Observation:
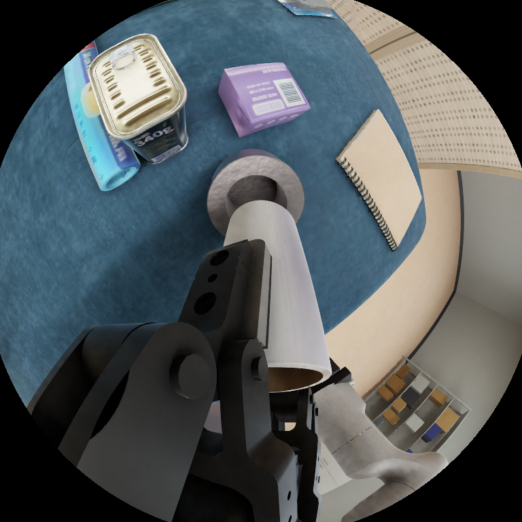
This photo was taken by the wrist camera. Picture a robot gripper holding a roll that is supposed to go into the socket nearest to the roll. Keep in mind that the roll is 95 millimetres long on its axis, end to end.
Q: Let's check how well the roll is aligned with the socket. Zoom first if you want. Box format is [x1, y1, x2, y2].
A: [130, 110, 410, 390]
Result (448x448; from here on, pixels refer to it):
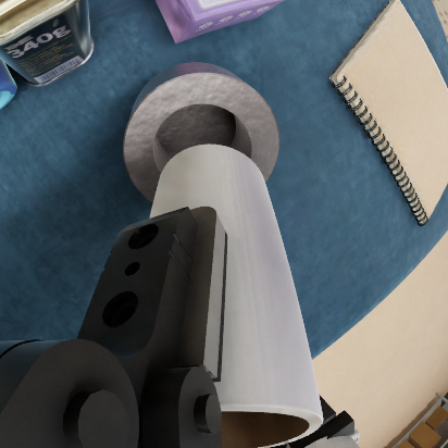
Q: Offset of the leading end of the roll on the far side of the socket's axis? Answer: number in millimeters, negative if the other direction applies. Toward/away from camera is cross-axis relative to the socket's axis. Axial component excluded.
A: +7.0
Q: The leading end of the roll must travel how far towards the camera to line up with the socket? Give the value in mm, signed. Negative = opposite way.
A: +7.0
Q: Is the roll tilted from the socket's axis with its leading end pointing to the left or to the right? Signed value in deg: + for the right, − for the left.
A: +7
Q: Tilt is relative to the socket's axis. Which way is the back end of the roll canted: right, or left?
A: It's canted left.
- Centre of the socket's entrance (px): [203, 151]
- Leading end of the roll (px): [212, 194]
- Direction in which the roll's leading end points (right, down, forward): [-0.01, -0.66, 0.75]
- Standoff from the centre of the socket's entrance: 29.7 mm
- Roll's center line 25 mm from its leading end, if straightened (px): [222, 230]
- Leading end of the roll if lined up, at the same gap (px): [211, 180]
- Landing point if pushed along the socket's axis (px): [204, 164]
